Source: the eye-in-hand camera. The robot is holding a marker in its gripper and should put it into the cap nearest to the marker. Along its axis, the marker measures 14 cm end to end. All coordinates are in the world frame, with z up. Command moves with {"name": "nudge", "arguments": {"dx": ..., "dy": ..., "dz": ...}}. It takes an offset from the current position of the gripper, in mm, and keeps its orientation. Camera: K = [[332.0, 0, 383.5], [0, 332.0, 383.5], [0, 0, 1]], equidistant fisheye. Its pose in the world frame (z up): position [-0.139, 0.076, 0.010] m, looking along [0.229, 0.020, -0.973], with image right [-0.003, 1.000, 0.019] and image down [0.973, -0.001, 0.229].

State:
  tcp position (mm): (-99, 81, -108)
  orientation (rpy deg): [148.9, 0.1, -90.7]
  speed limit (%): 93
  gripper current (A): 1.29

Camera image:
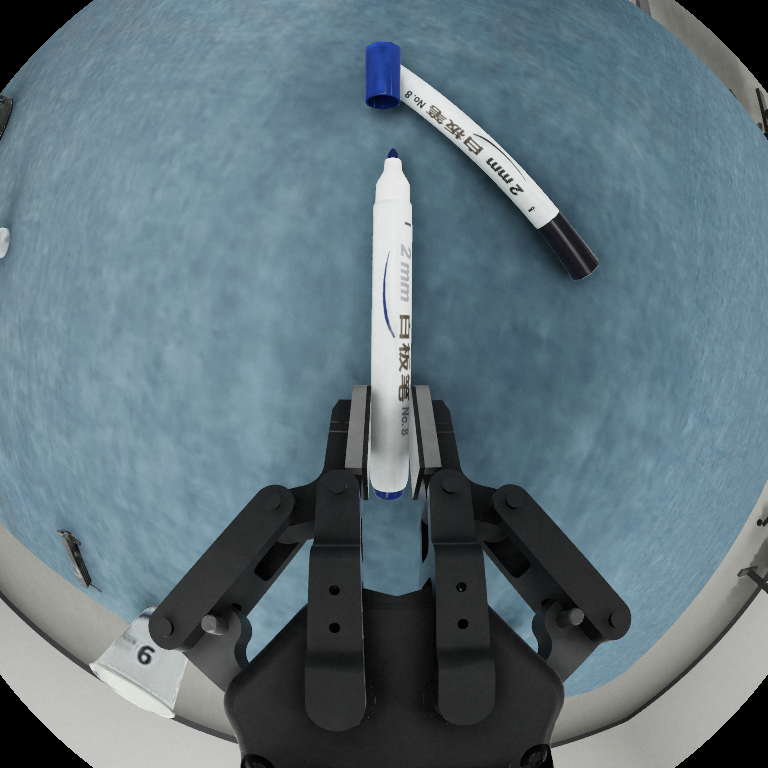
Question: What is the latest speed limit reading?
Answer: 93%
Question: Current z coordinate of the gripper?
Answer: -108 mm
